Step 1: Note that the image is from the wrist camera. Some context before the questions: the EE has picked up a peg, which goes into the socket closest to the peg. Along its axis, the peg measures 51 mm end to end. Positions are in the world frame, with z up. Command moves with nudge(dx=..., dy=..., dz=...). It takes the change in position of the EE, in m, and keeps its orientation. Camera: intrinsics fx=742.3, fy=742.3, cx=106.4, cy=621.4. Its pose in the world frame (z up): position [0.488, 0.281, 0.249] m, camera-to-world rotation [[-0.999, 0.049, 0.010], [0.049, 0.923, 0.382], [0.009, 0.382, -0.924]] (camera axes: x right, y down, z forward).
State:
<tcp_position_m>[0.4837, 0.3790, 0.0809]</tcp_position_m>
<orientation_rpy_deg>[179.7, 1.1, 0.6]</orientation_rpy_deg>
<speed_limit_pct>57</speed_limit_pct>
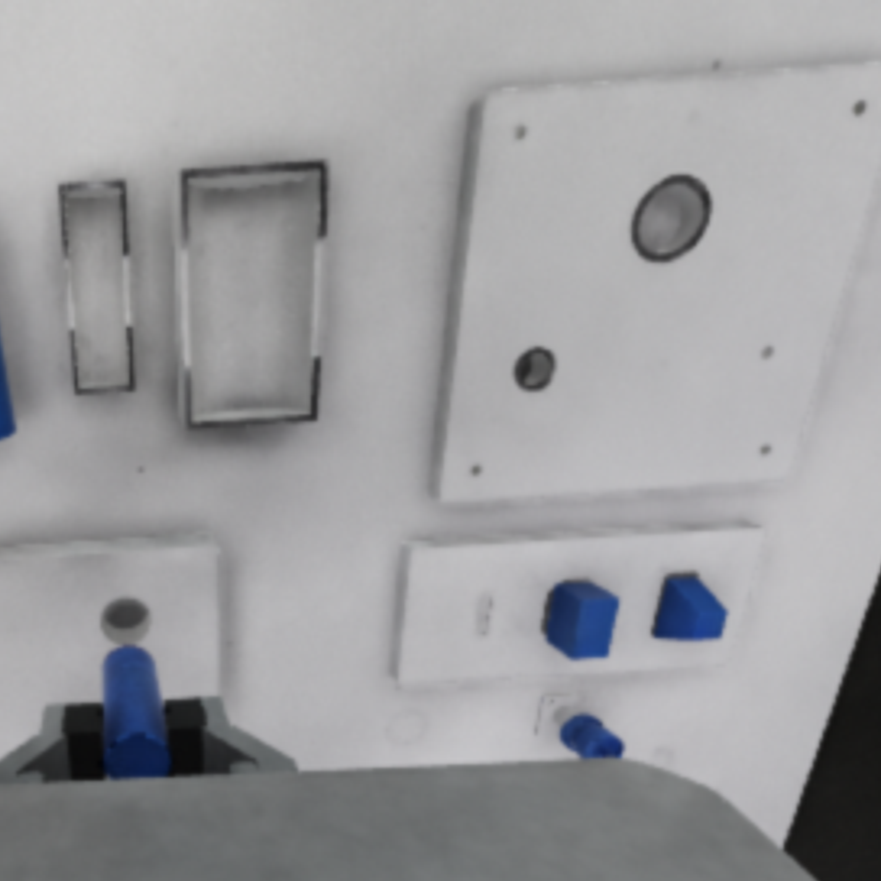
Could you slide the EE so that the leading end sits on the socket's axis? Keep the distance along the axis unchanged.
nudge(dx=-0.0002, dy=-0.0021, dz=0.0000)

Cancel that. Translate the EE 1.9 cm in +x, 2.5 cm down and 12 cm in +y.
nudge(dx=0.0190, dy=0.1200, dz=-0.0250)
